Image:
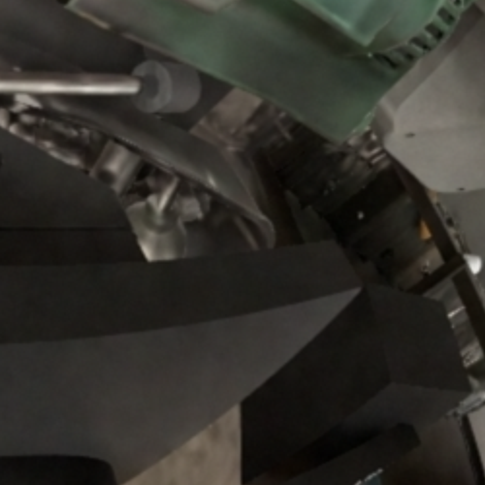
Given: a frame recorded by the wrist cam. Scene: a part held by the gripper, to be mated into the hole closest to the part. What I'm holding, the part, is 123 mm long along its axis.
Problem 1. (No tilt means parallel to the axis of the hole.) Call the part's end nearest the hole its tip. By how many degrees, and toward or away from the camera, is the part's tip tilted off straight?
20 degrees, toward the camera.
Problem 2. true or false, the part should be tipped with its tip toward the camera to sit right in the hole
false
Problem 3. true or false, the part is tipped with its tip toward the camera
true
